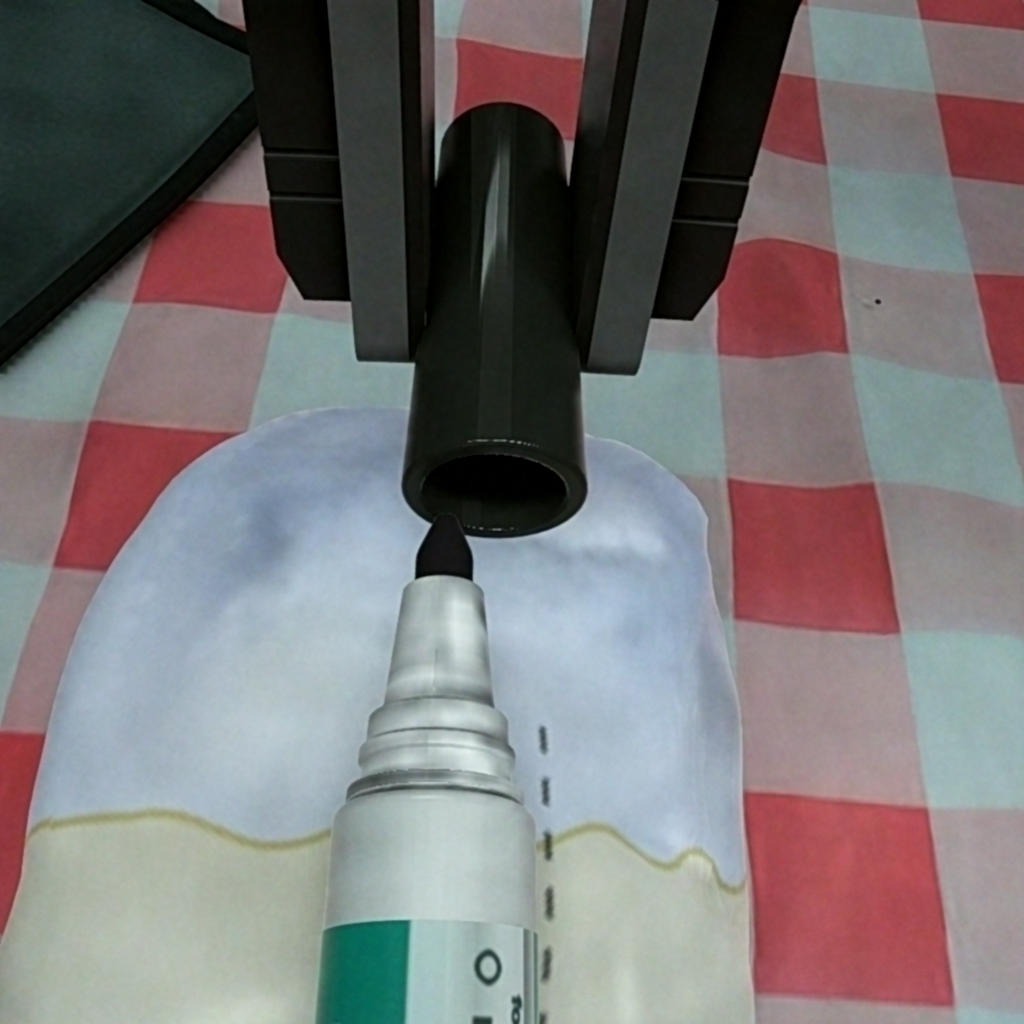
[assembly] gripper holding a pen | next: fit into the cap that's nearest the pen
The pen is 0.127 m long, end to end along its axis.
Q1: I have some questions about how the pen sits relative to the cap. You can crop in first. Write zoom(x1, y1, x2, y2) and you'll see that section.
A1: zoom(140, 340, 650, 850)
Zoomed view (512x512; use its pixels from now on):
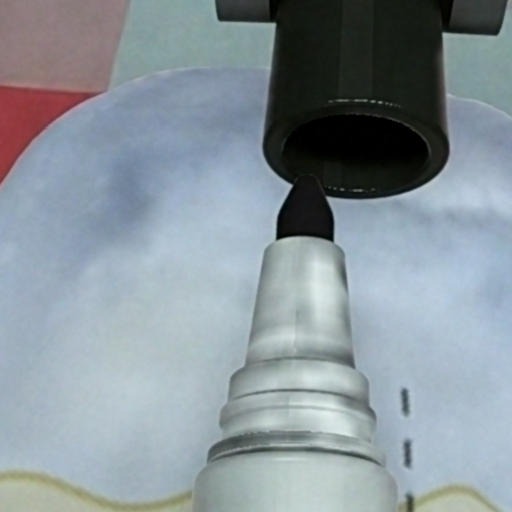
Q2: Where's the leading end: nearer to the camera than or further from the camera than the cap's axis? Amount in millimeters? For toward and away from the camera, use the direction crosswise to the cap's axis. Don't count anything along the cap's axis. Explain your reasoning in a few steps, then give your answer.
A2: Leading end at [307, 177], cap at [355, 155]
Gap along the axis ≈ 0.2 mm
Pushed straight in, it lands at [307, 175]
Its miss has a component of 21.3 px further from the camera
Scale that way ≈ 5.71 px/mm
Offset = 21.3 / 5.71 = 3.7 mm
Answer: 3.7 mm further
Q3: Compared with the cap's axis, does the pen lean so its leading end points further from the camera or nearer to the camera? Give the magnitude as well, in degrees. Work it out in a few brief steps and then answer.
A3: If it were straight, the pen would be seen about 60° from end-on
It's seen about 61° from end-on
Its rear end leans 61 - 60 = 1° further from the camera, so its leading end points nearer to the camera
Answer: 1 deg nearer
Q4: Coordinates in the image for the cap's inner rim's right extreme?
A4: [428, 158]
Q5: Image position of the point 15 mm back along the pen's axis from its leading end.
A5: [301, 334]
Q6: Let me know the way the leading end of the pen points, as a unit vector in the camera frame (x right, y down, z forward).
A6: [0.00, -0.87, 0.49]
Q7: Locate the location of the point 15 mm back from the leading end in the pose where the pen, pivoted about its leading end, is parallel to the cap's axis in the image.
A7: [299, 334]
